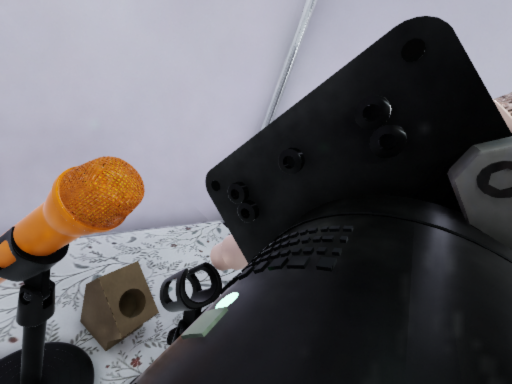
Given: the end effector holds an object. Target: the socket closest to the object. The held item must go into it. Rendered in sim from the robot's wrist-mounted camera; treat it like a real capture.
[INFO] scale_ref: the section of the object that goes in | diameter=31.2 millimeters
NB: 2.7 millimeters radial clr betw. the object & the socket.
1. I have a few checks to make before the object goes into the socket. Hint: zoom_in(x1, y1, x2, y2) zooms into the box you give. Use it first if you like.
zoom_in(10, 120, 270, 380)
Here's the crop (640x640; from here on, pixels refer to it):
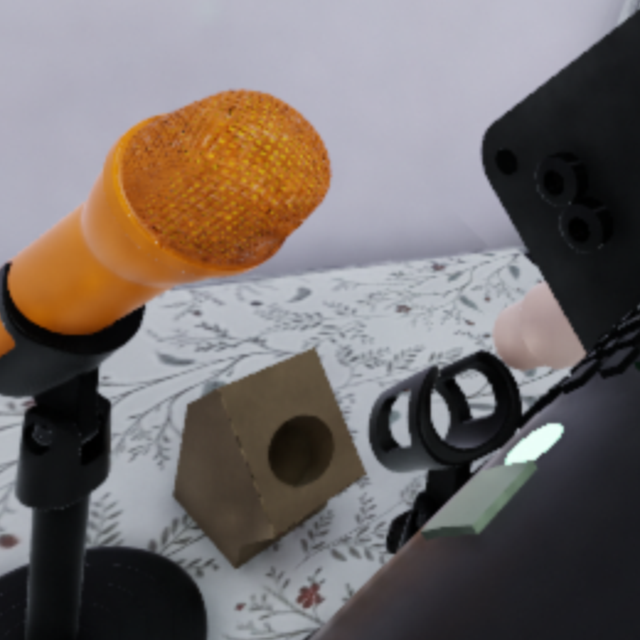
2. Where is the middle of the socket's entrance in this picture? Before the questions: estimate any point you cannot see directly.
(302, 449)
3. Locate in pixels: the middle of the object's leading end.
(518, 337)
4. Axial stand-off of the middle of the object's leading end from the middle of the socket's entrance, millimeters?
191.1 mm
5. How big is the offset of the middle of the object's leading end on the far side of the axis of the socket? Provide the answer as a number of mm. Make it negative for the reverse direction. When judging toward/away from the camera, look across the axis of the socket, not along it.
-15.4
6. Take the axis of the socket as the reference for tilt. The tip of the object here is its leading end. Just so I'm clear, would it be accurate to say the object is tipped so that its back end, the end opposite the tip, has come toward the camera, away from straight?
Yes
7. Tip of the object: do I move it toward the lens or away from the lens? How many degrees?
Toward the lens, 8°
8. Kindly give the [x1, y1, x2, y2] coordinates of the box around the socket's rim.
[268, 414, 333, 486]
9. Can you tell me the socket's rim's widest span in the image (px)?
74 px
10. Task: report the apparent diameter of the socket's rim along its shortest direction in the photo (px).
63 px
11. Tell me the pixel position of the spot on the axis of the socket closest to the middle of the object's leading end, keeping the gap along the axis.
(553, 358)
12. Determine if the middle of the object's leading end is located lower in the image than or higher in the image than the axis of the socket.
higher
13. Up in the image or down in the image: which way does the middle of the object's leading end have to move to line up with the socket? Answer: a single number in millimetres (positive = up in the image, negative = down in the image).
-12.1
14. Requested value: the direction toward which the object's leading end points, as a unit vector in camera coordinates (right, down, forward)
[-0.70, 0.38, 0.61]
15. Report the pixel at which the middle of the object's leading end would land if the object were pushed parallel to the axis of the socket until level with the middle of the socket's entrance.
(269, 438)
